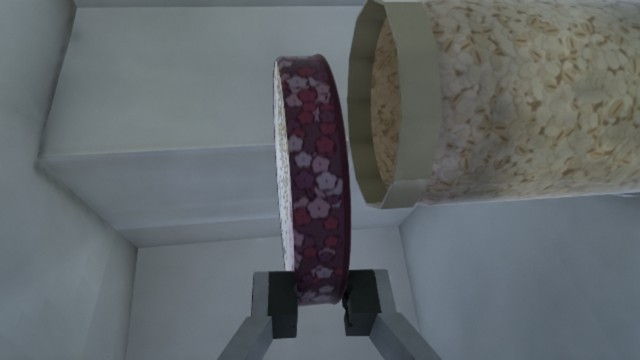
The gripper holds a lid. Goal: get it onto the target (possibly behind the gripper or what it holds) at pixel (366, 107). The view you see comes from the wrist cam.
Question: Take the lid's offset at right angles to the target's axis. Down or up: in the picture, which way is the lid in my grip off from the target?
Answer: down
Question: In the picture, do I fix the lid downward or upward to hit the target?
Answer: Fix it upward in the picture.
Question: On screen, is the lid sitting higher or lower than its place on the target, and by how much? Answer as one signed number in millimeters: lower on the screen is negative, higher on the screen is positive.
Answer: -30.9 mm
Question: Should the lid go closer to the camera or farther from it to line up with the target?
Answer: Farther
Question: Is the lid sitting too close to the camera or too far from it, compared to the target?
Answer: Too close
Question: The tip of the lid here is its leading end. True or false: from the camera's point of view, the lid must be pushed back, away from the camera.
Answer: True
